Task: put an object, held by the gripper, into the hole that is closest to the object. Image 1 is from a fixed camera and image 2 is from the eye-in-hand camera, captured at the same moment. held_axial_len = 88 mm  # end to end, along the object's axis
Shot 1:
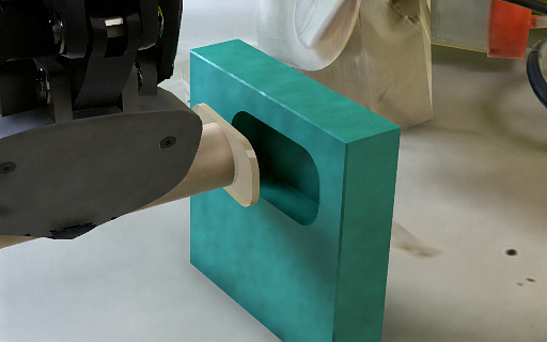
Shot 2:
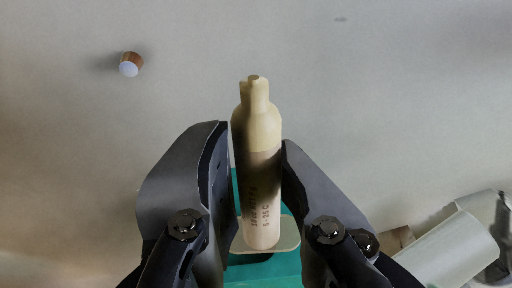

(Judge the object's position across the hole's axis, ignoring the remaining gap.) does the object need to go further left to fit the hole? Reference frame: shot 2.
yes

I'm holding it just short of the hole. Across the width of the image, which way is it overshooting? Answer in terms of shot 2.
To the right.

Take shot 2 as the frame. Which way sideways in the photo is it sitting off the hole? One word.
right

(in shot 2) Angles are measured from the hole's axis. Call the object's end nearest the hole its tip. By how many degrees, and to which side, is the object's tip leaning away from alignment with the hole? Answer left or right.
8 degrees, left

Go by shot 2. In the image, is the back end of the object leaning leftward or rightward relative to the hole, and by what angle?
Rightward, 8°
